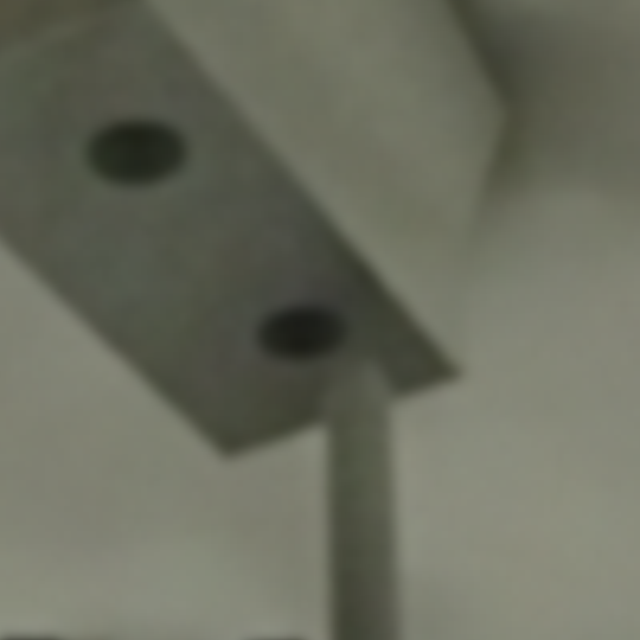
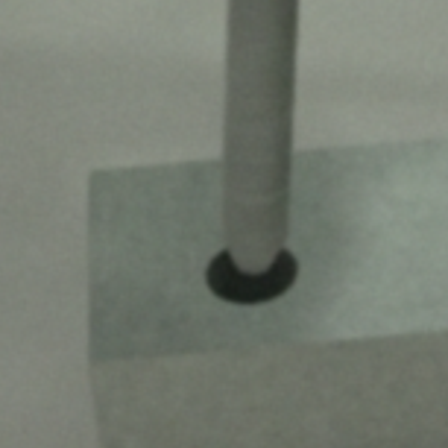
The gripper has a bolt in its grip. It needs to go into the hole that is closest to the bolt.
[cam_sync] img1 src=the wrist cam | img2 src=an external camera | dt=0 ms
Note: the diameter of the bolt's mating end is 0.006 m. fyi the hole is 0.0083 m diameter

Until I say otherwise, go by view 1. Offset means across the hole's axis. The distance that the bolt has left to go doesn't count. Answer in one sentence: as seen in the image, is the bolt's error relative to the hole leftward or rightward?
Its error is rightward.
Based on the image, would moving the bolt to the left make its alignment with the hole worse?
No
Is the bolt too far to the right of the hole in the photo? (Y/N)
Y
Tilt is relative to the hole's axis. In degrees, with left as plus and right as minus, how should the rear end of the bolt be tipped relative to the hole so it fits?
-3°
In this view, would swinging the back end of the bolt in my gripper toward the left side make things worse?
Yes
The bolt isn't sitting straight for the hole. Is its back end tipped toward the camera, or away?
Toward
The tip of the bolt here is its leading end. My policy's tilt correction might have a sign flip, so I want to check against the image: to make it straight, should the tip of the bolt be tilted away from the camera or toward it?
The tip should be tilted toward the camera.
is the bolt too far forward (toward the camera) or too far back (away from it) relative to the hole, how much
too far forward, 2.6 mm
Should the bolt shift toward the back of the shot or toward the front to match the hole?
Toward the back
